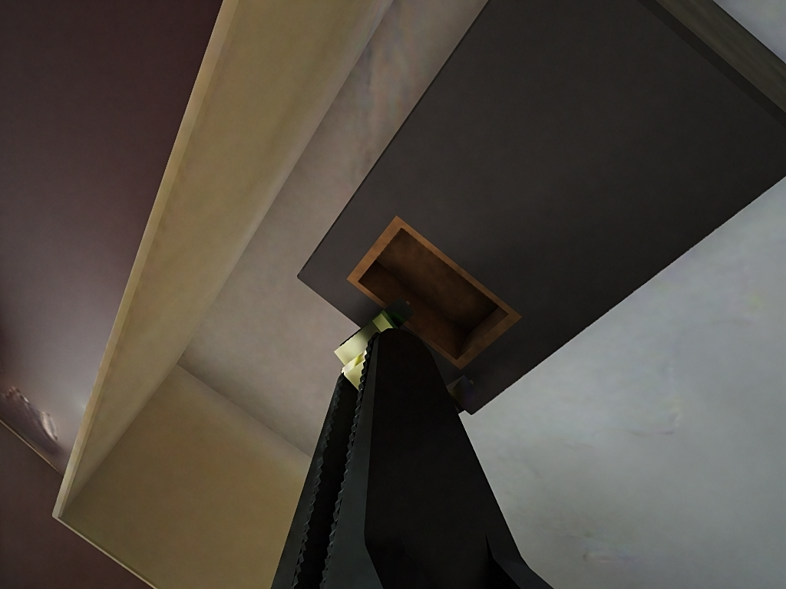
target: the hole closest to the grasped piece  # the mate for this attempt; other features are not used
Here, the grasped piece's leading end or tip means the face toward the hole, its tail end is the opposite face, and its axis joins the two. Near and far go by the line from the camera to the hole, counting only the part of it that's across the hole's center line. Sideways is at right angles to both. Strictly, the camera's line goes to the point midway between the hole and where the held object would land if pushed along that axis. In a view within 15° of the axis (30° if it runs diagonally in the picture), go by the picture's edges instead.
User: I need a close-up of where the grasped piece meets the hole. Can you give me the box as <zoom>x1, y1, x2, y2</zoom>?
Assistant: <zoom>290, 150, 700, 560</zoom>
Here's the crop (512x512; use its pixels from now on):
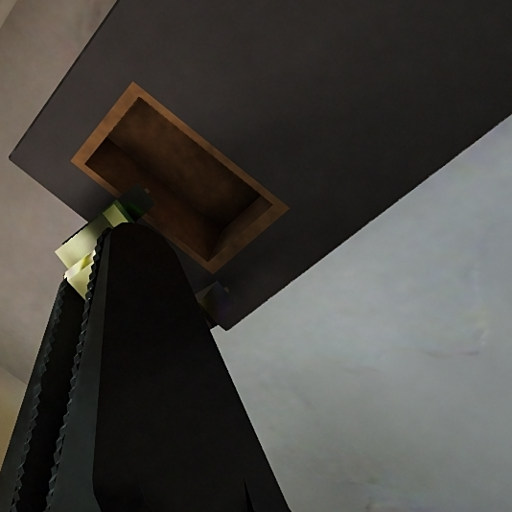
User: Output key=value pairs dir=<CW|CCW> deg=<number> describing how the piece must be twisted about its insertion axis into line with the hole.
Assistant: dir=CCW deg=7
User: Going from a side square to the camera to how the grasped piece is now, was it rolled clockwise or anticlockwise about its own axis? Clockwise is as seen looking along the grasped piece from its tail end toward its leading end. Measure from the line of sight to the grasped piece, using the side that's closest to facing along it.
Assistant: clockwise
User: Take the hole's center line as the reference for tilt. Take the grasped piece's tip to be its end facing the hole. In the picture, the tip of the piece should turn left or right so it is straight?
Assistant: left
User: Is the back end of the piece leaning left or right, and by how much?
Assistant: Left, 11°
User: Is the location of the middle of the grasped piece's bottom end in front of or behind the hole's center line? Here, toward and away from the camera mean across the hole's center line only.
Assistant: behind
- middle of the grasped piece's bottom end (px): (164, 255)
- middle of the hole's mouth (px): (175, 183)
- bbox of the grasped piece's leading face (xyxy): [102, 187, 229, 319]
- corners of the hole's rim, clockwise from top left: (139, 96), (273, 204), (207, 262), (84, 164)
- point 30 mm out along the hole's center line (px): (52, 390)
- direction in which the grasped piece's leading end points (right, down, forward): [0.51, -0.39, 0.77]
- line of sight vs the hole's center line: 39°
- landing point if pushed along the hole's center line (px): (168, 247)
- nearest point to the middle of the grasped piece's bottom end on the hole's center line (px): (170, 191)
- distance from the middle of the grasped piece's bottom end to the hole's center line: 8.9 mm
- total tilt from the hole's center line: 11°
